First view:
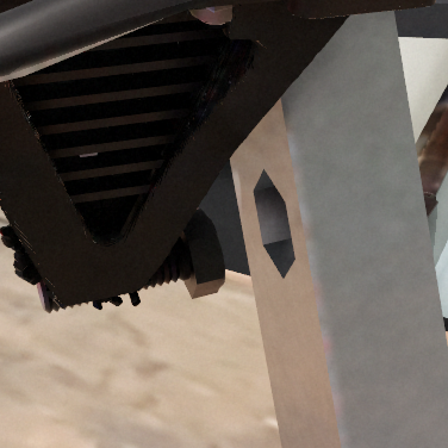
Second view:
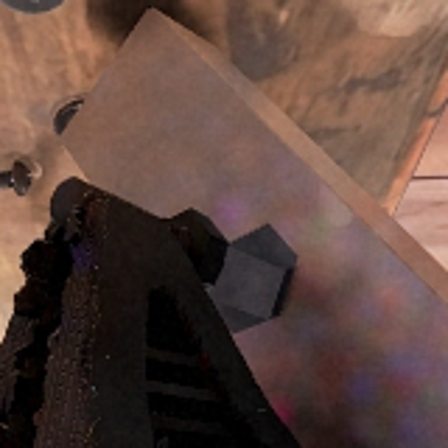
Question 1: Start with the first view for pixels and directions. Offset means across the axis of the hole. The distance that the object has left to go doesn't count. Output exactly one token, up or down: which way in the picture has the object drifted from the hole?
down
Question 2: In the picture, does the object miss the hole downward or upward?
It misses downward in the picture.
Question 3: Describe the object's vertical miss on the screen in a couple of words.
Too far down
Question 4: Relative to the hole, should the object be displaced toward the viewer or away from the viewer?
Away from the viewer
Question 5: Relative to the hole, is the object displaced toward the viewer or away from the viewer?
Toward the viewer
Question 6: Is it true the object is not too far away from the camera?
Yes
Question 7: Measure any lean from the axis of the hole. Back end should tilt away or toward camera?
toward
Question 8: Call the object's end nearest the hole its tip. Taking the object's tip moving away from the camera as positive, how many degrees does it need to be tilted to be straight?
2°
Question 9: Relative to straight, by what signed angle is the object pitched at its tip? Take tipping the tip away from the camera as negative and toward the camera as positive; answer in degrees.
+2°
